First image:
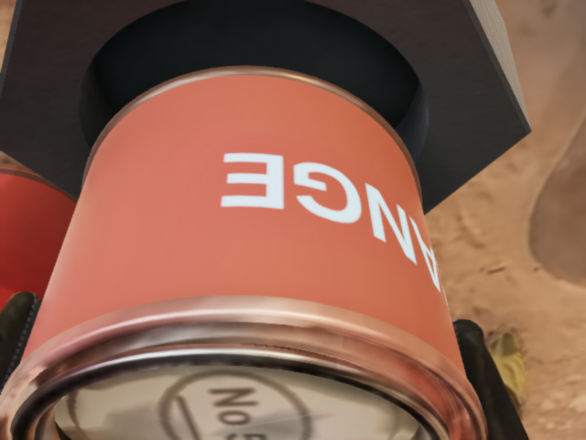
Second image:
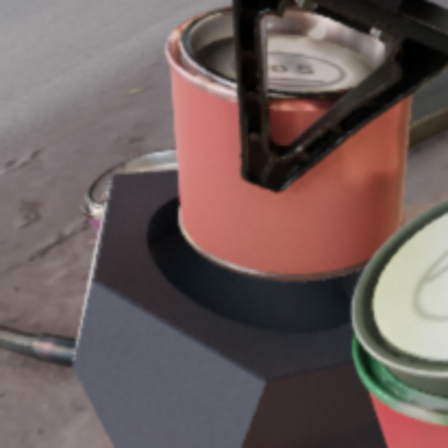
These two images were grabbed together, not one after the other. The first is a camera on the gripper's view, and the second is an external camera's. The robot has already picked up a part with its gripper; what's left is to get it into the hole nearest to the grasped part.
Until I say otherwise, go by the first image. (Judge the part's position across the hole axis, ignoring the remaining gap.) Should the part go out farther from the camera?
No

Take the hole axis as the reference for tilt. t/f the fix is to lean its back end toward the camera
false

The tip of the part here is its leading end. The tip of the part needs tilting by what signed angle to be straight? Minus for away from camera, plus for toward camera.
+15°
